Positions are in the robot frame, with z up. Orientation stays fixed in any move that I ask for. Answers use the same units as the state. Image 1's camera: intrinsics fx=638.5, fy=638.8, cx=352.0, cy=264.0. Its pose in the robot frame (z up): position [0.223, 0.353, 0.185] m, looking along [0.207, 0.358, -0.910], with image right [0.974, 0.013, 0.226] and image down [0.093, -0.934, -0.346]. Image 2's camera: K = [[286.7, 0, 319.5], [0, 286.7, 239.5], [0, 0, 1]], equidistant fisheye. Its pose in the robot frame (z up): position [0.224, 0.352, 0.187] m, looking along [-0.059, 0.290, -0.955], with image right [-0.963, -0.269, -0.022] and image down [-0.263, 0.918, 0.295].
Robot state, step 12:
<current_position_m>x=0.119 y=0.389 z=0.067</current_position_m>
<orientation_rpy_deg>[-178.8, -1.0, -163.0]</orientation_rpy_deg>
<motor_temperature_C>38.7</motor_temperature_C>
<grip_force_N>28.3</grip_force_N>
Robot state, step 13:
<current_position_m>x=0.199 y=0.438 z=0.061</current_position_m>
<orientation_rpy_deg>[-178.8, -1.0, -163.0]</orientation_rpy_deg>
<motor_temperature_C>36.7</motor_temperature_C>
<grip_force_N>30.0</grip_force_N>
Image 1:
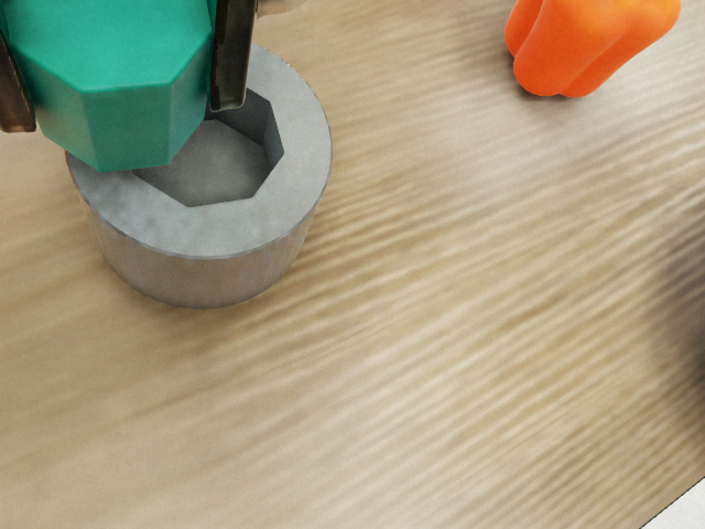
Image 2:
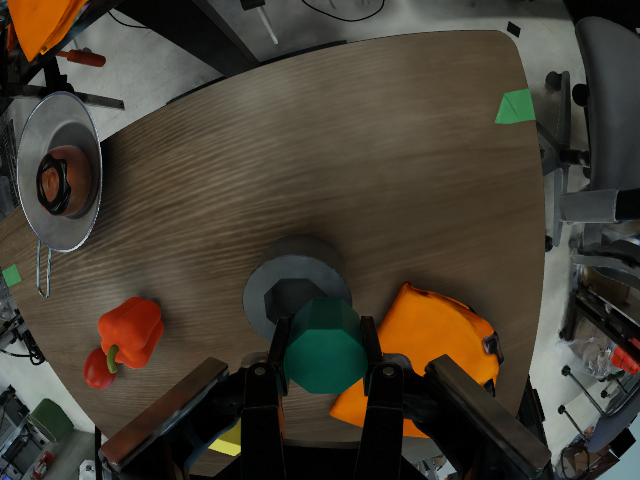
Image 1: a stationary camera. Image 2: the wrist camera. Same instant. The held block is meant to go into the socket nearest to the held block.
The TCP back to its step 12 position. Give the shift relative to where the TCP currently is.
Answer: x=-0.080 y=-0.049 z=0.006
